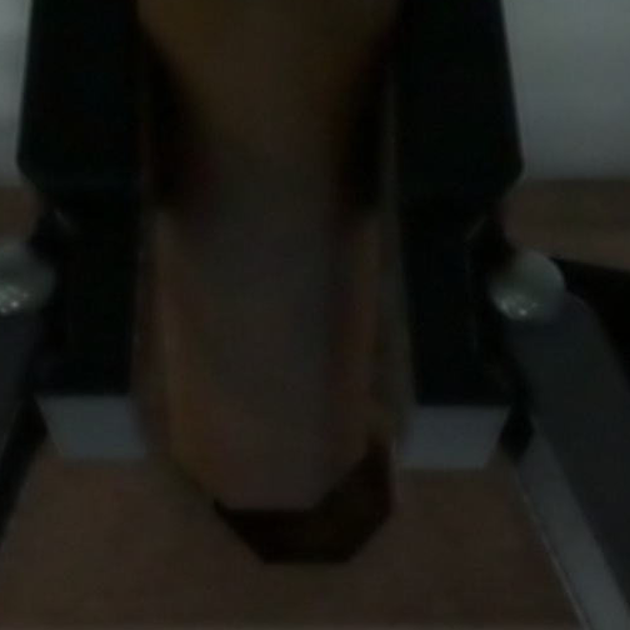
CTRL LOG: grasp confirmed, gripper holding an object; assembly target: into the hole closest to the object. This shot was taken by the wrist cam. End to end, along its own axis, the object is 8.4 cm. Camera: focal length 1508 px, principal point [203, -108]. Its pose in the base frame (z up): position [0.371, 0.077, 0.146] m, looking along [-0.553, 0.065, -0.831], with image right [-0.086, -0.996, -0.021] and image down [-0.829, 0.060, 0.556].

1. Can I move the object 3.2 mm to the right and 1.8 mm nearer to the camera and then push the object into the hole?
Not yet. Swing the object's tail end 12° nearer to the camera, pivoting on its leading end. Then make that move, and push it straight in.
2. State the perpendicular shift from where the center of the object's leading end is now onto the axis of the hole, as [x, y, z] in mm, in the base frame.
[-0.7, -3.1, 1.8]
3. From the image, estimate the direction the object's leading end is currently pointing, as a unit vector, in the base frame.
[-0.99, 0.06, -0.10]
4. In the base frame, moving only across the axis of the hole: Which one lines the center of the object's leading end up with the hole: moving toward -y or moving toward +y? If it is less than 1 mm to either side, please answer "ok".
-y
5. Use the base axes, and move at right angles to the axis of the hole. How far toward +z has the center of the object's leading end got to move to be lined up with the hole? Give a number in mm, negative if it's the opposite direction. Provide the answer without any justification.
1.8
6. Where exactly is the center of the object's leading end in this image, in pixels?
[267, 421]
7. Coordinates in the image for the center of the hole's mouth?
[302, 461]
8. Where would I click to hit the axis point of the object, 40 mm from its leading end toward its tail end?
[267, 121]
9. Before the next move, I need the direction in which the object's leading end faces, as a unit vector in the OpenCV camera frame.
[0.03, 0.77, 0.64]
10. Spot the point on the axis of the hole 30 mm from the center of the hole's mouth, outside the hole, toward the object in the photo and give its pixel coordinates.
[305, 331]
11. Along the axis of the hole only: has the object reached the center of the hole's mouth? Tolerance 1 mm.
no
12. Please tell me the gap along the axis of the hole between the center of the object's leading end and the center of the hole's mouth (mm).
5.4 mm
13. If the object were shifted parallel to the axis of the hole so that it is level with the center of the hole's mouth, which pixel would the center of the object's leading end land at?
[268, 441]
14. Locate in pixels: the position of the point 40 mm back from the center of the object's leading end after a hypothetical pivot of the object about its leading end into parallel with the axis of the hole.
[262, 216]
